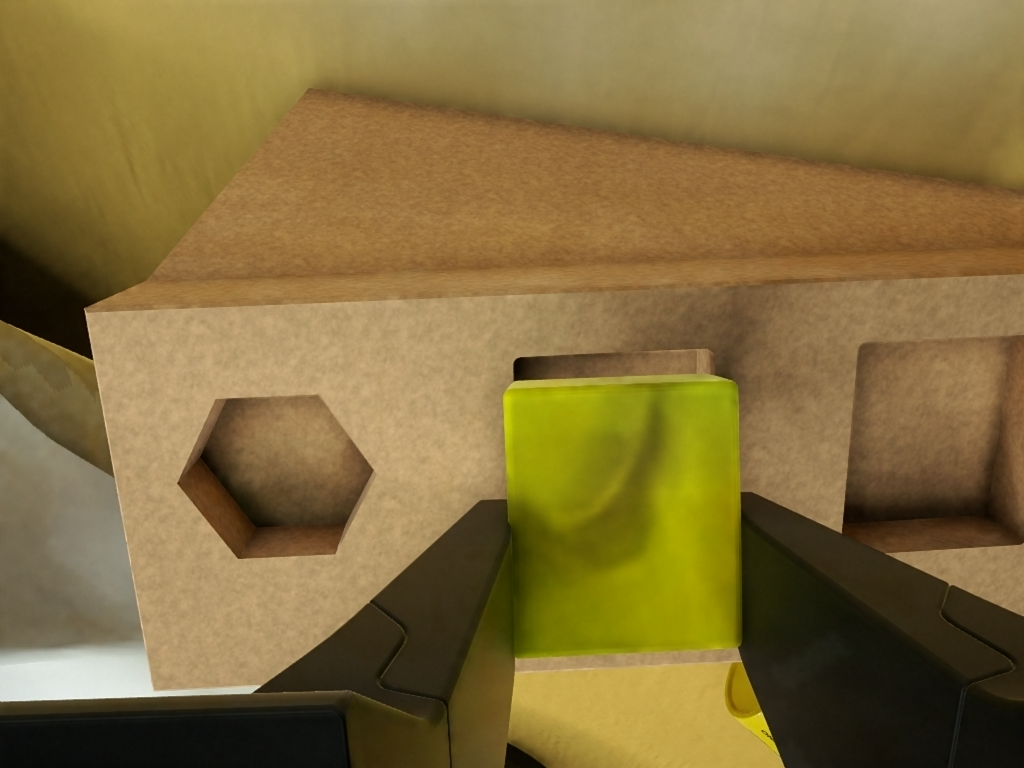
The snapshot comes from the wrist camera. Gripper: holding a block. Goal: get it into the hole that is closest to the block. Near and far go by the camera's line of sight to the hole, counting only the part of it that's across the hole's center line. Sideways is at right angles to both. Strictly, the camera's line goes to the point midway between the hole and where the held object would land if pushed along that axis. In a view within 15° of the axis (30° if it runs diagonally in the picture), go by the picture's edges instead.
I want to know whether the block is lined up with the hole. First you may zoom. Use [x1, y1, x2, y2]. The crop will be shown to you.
[360, 260, 740, 640]
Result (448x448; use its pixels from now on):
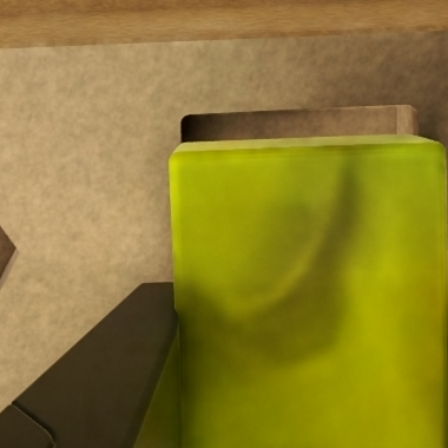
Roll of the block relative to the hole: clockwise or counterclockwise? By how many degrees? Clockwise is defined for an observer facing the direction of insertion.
0 deg
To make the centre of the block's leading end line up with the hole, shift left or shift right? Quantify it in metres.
Right, 0.0017 m
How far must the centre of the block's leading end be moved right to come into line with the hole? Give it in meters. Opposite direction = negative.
0.0017
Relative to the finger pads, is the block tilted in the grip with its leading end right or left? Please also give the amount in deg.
0 deg
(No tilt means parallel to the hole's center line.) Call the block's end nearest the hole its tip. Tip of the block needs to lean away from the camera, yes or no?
No
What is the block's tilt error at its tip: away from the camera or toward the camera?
The tip is off by 11° away from the camera.
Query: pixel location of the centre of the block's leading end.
[297, 275]
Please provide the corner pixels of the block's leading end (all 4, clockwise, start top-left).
[173, 141], [414, 132], [417, 406], [183, 414]
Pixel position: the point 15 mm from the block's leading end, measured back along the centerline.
[314, 309]
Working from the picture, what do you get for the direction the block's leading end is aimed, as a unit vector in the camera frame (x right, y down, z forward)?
[0.00, -0.10, 1.00]
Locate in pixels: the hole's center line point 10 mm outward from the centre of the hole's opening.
[312, 272]
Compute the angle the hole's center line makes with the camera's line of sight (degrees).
23 deg
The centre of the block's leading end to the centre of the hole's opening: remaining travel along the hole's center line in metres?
0.0099 m
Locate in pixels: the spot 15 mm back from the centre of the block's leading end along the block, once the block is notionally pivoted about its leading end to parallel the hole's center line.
[318, 335]
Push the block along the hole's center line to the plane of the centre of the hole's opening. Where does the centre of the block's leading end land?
[285, 243]
